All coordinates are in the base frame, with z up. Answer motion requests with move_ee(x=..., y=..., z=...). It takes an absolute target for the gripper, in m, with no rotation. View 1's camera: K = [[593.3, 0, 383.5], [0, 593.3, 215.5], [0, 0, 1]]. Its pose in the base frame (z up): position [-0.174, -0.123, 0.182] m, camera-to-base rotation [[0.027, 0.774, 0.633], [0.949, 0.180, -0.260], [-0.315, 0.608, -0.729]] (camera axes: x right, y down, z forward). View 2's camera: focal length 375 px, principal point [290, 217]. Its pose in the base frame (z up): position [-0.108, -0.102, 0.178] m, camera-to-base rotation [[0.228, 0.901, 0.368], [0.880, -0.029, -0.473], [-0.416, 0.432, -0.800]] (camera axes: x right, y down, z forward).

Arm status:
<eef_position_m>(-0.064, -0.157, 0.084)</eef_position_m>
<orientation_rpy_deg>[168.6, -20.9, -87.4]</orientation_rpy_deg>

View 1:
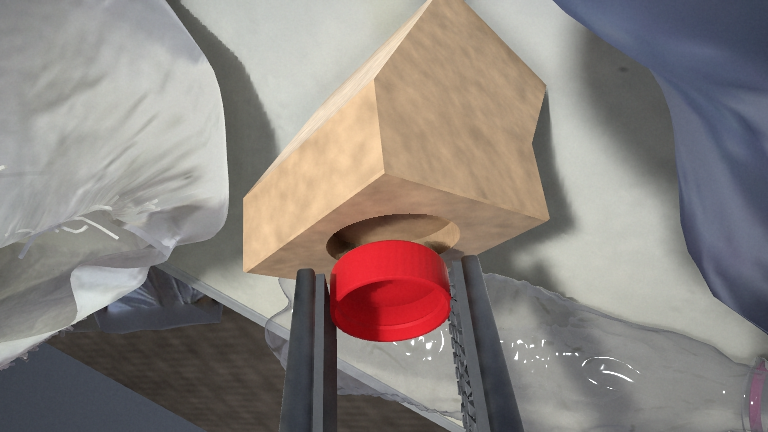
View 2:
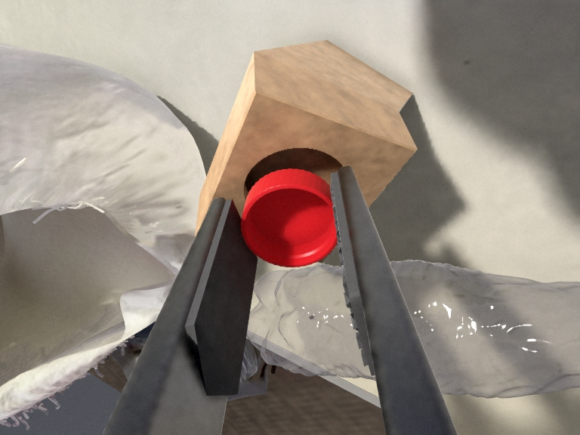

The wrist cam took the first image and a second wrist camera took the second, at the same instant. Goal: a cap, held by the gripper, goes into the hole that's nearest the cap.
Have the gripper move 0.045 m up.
move_ee(x=-0.064, y=-0.157, z=0.129)
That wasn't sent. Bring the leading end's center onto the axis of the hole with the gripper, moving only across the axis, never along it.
move_ee(x=-0.064, y=-0.155, z=0.083)
